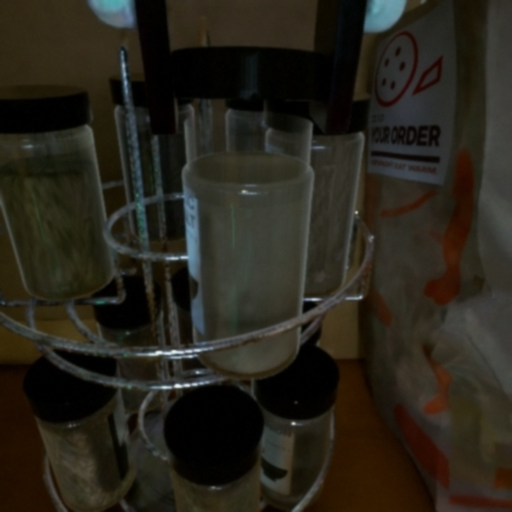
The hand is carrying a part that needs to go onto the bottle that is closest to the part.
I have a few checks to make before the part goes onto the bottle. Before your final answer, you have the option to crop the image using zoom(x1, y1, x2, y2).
zoom(110, 0, 340, 230)
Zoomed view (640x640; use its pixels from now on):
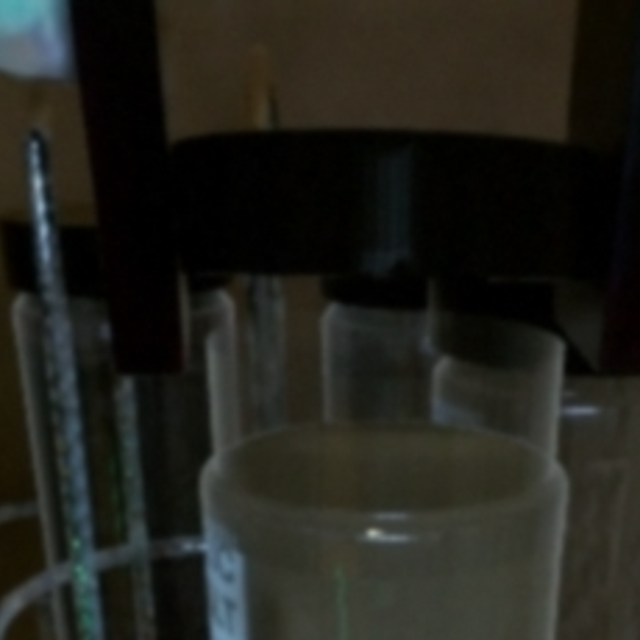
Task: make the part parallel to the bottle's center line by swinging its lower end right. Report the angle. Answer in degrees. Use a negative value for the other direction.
0
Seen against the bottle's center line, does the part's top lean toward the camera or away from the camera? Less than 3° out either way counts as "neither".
away
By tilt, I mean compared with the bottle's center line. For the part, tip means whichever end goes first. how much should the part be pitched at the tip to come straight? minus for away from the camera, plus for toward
-8°
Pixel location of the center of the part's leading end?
[383, 276]
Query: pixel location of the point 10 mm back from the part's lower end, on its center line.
[383, 175]
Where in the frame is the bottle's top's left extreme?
[202, 459]
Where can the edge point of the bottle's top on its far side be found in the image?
[384, 414]
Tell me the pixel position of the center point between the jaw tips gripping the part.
[382, 357]
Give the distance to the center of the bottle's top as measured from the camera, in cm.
14.0 cm
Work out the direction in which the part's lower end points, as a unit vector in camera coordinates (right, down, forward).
[-0.02, 0.93, 0.36]
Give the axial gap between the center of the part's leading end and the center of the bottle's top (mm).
20.5 mm
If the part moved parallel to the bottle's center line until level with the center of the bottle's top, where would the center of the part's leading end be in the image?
[382, 460]
